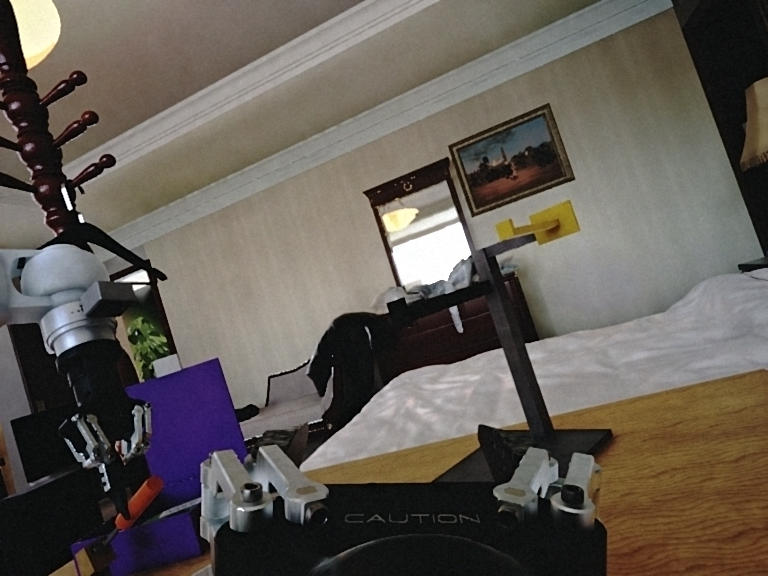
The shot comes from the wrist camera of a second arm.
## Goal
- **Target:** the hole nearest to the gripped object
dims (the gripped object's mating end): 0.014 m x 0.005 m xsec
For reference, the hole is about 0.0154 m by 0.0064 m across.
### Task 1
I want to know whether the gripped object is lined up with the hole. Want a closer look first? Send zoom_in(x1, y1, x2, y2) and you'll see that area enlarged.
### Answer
zoom_in(30, 476, 130, 576)
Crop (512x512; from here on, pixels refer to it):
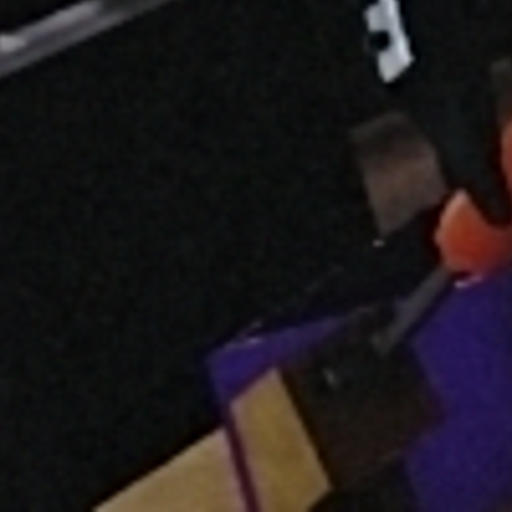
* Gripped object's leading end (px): (358, 366)
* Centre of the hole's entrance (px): (345, 361)
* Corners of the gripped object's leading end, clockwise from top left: (321, 372), (385, 339), (395, 359), (331, 393)
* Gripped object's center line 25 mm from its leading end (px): (407, 306)
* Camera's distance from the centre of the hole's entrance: 68.2 cm
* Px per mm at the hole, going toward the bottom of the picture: 5.2
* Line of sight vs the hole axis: 26 deg
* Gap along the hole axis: 5.4 mm
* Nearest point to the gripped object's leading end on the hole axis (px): (356, 352)
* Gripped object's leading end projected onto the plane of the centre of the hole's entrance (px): (347, 375)
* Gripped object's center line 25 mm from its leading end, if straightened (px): (410, 323)
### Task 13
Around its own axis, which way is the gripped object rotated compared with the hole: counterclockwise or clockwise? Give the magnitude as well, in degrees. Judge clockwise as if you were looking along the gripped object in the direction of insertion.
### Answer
3 deg clockwise
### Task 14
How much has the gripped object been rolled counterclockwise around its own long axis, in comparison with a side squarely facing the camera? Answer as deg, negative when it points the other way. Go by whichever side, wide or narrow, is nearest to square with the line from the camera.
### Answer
-27
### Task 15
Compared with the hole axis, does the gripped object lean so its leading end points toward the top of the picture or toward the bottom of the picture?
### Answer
Down
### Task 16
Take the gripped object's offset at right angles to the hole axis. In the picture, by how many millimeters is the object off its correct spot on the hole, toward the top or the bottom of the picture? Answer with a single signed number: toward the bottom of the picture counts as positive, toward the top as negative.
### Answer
+2.3 mm
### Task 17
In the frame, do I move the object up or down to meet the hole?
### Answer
up
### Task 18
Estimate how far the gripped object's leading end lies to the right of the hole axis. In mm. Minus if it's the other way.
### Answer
+1.7
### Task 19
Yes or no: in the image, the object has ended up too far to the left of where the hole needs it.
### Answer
No
